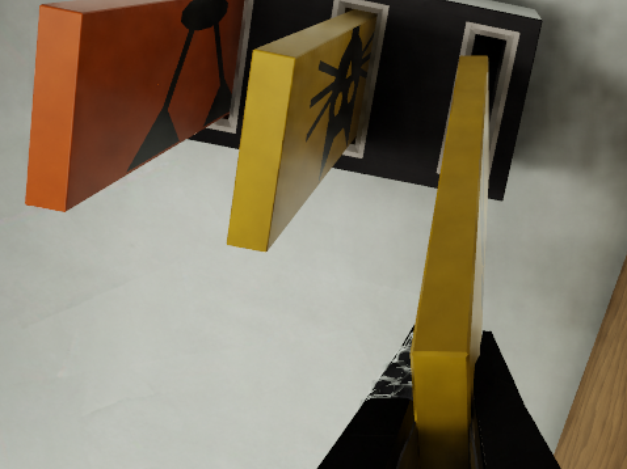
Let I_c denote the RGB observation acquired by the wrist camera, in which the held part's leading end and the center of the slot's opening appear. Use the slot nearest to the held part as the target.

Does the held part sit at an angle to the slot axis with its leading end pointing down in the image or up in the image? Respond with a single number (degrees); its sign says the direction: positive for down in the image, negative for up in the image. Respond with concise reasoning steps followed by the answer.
Leading end at (474, 117)
50 mm back along its center line: (463, 243)
If it were straight, that would be at (465, 185)
The difference has a component of 60.7 px down in the image
At about 5.19 px/mm, that's 60.7 / 5.19 = 11.7 mm
Its tail end leans asin(11.7 / 50) = 14° that way, so its leading end points up in the image
Answer: -14

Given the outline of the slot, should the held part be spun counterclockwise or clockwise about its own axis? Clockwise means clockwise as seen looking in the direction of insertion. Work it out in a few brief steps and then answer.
Across its leading end, its midline runs from (460, 117) to (488, 117)
Matched to the slot, that would run from (461, 114) to (488, 119)
So it's rolled about 11° counterclockwise
Answer: Clockwise

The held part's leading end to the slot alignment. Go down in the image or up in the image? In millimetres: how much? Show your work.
Leading end at (474, 117), slot at (477, 104)
Gap along the axis ≈ 6.1 mm
Pushed straight in, it lands at (475, 111)
Its miss has a component of 7.2 px down in the image
Scale that way ≈ 3.72 px/mm
Offset = 7.2 / 3.72 = 1.9 mm
Answer: Up, 1.9 mm

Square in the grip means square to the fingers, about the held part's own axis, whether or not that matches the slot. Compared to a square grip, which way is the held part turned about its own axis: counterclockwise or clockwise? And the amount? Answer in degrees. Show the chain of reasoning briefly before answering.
Across its leading end, its midline runs from (460, 117) to (488, 117)
Square in the fingers, that would run from (460, 117) to (488, 117)
So it's rolled about 0°
Answer: 0°

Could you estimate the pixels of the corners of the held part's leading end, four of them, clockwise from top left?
(459, 55), (488, 55), (488, 174), (462, 174)

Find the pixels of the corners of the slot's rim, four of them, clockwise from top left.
(471, 29), (512, 38), (482, 175), (444, 168)
